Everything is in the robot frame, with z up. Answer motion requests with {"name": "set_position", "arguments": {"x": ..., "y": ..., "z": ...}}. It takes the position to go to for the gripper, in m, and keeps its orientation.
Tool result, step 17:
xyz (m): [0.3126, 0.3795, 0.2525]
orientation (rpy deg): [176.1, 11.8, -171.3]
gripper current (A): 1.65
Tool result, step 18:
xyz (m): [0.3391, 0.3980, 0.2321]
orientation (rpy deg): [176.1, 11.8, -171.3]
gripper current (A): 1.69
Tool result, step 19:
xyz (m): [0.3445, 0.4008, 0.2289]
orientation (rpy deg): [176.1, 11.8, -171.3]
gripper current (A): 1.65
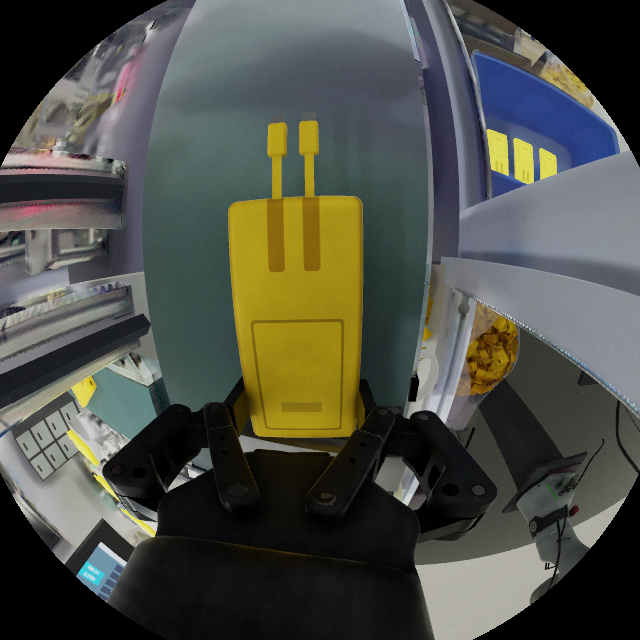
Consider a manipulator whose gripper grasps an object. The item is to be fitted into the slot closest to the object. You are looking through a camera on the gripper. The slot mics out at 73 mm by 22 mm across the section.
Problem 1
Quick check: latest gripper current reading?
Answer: 1.65 A
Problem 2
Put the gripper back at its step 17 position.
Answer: {"name": "set_position", "arguments": {"x": 0.3126, "y": 0.3795, "z": 0.2525}}
